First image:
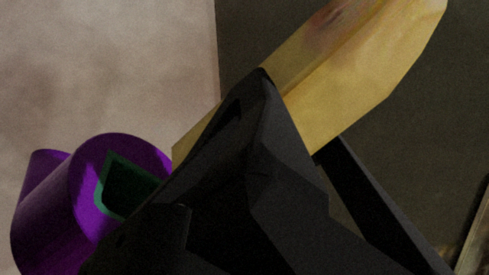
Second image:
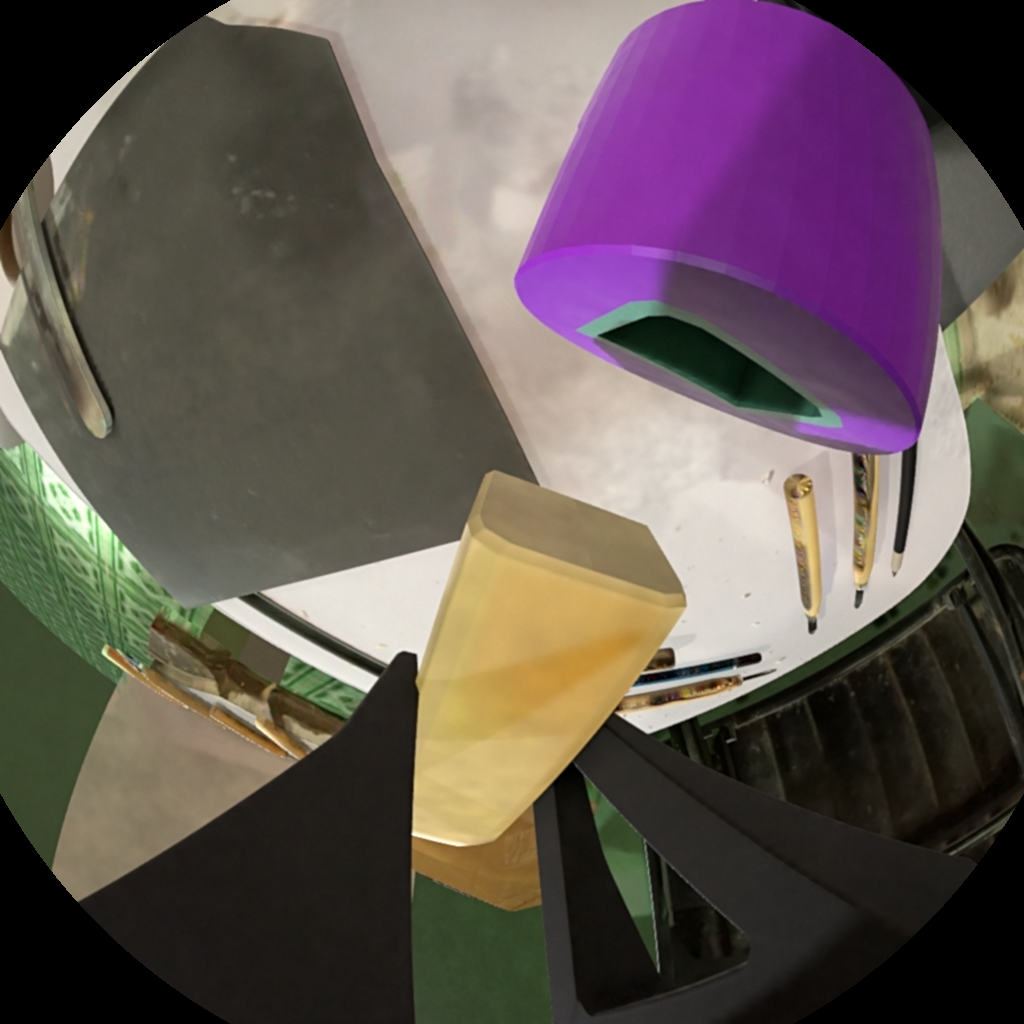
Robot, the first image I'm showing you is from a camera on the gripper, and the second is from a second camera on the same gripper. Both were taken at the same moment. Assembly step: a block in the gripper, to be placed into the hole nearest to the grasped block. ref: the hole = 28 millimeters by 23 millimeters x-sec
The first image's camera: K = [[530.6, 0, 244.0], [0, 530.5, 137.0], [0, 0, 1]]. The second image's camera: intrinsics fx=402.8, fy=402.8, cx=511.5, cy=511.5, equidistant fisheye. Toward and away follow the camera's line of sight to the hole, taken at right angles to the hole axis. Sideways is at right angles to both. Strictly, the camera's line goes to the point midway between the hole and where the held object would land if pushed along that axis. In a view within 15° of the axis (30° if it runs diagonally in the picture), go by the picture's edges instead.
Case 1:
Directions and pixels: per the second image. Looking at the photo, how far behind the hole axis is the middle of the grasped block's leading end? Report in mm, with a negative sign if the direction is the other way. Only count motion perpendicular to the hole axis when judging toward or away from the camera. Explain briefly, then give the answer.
The second image: leading end at (582, 529), hole at (712, 370)
The first image: leading end at (200, 186), hole at (137, 196)
Let g be the gap along the axis, d the offset away from the second image's camera, and s the offset to the right in the second image
s ≈ -8.3 mm
In the second image it looks 22.9 mm out along the axis: 0.97 g + 0.26 d + 0.02 s = 22.9
In the first image it looks 10.4 mm across the axis (down is positive): -0.85 d - 0.53 s = 10.4
Solving: g = 25.7 mm, d = -7.1 mm
So: -7.1
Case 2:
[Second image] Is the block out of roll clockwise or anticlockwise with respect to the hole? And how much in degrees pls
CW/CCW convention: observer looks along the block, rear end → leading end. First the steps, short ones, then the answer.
Across its leading end, its midline runs from (477, 492) to (673, 561)
Matched to the hole, that would run from (476, 497) to (669, 555)
So it's rolled about 7° anticlockwise
So: anticlockwise, 7 degrees
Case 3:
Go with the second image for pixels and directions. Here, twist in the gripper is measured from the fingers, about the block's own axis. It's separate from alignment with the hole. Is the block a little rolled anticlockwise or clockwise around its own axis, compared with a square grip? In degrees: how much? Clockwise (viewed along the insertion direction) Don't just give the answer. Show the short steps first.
Across its leading end, its midline runs from (477, 492) to (673, 561)
Square in the fingers, that would run from (476, 499) to (668, 554)
So it's rolled about 9° anticlockwise
So: anticlockwise, 9 degrees
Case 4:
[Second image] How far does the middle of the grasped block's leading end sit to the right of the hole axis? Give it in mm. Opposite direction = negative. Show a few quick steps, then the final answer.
Leading end at (582, 529), hole at (712, 370)
Gap along the axis ≈ 25.7 mm
Pushed straight in, it lands at (656, 333)
Its miss has a component of 65.2 px to the left
Scale that way ≈ 7.83 px/mm
Offset = 65.2 / 7.83 = 8.3 mm
So: -8.3
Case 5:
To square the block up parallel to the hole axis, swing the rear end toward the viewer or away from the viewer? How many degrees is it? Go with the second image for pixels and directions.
toward, 7 degrees
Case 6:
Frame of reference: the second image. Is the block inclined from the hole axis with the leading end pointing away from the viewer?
no
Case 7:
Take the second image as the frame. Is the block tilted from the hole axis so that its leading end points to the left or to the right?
right
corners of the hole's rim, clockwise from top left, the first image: (113, 156), (171, 190), (161, 237), (98, 204)
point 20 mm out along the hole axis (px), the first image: (168, 173)
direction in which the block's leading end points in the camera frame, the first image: [-0.67, 0.58, 0.47]
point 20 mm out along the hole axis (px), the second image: (661, 506)
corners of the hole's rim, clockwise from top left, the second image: (596, 335), (667, 308), (835, 421), (735, 406)
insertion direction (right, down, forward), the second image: [0.33, -0.91, -0.24]
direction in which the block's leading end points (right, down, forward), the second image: [0.33, -0.87, -0.37]
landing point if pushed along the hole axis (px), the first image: (158, 214)
